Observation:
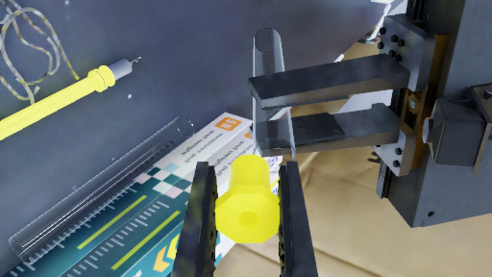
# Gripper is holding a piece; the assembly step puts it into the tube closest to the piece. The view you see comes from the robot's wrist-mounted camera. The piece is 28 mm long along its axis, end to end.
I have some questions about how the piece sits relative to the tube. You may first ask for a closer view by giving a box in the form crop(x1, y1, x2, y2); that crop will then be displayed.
crop(180, 80, 330, 230)
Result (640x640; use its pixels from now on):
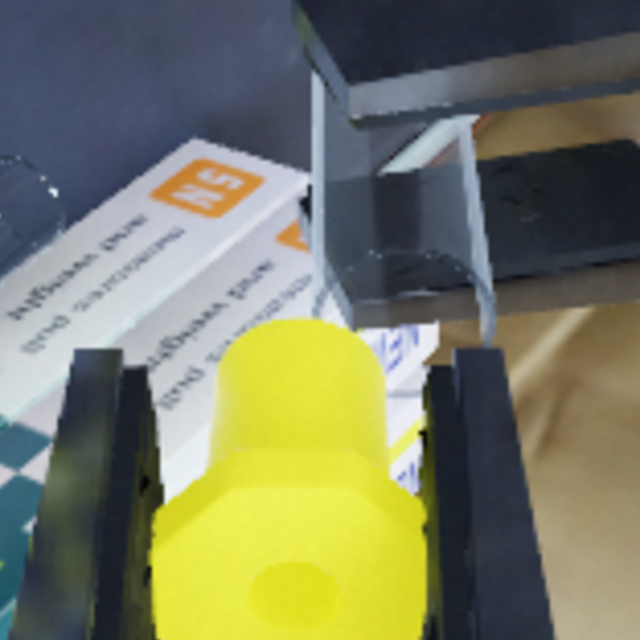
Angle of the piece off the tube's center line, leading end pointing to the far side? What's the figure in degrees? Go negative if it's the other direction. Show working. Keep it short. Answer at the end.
Leading end at (300, 384)
20 mm back along its center line: (296, 528)
If it were straight, that would be at (298, 524)
The difference has a component of 4.2 px to the far side
At about 9.08 px/mm, that's 4.2 / 9.08 = 0.5 mm
Its back end leans asin(0.5 / 20) = 1° that way, so its leading end points to the near side
=> -1
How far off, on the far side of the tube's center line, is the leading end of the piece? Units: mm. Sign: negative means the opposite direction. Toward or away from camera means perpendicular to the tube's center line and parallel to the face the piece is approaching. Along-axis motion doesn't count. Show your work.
Leading end at (300, 384), tube at (403, 326)
Gap along the axis ≈ 16.7 mm
Pushed straight in, it lands at (302, 286)
Its miss has a component of 42.3 px to the near side
Scale that way ≈ 8.19 px/mm
Offset = 42.3 / 8.19 = 5.2 mm
=> -5.2
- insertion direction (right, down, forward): [0.02, -0.53, 0.84]
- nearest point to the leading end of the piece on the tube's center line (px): (410, 426)
